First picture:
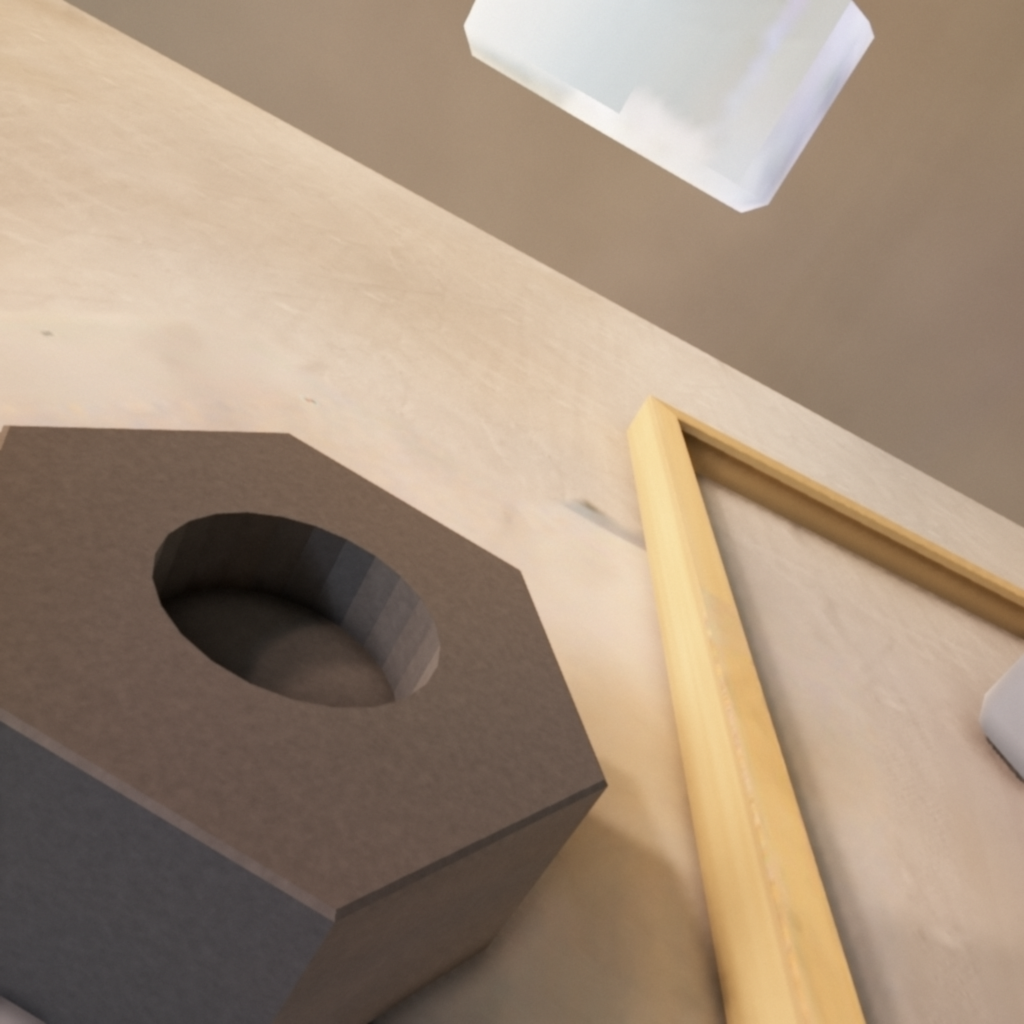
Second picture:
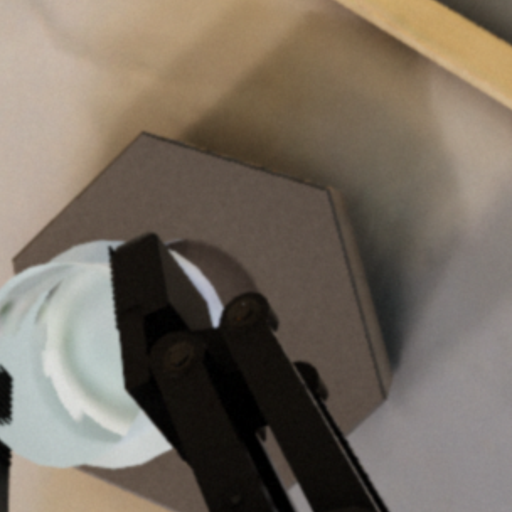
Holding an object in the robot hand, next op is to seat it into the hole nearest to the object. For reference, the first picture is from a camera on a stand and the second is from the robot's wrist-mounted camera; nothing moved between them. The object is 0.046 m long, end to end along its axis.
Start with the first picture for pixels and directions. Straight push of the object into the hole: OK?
No. Swing the object's tail end 2.2° to the near side, pivoting on its leading end. Shift the object 0.008 m left and 0.003 m to the far side. Then guide it straight in.
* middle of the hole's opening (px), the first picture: (305, 601)
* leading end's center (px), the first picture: (609, 135)
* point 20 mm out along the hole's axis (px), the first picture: (359, 491)
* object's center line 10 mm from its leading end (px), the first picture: (657, 45)
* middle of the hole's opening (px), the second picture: (186, 325)
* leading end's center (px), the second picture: (138, 344)
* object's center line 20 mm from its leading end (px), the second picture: (107, 353)
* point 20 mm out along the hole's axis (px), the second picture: (168, 333)
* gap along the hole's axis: 0.075 m
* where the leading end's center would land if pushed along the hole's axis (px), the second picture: (213, 310)
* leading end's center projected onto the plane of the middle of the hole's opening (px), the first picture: (346, 635)
